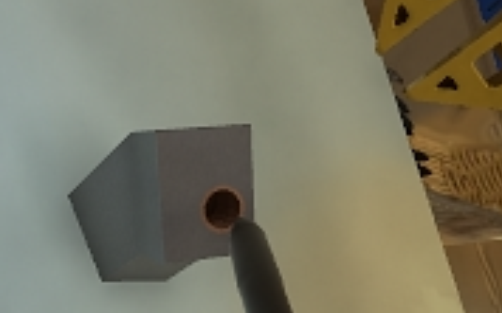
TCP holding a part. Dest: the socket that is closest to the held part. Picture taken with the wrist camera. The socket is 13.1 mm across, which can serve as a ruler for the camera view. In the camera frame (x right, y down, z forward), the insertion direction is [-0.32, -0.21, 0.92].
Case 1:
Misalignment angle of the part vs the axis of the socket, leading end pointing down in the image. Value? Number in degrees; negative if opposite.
-17
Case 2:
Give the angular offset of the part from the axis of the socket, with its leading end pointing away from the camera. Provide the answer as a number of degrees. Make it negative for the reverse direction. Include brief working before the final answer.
Leading end at (241, 221)
50 mm back along its center line: (262, 289)
If it were straight, that would be at (326, 242)
The difference has a component of 42.2 px closer to the camera
At about 3.55 px/mm, that's 42.2 / 3.55 = 11.9 mm
Its back end leans asin(11.9 / 50) = 14° that way, so its leading end points farther from the camera
So: +14
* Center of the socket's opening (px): (222, 209)
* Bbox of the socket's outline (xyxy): [204, 189, 240, 228]
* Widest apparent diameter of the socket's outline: 40 px
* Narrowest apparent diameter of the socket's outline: 36 px
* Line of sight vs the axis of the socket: 24 degrees
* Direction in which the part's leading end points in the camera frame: [-0.02, -0.44, 0.90]
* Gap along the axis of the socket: 18.8 mm
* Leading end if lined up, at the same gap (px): (246, 214)
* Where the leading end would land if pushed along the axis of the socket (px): (218, 215)
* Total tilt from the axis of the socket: 22 degrees
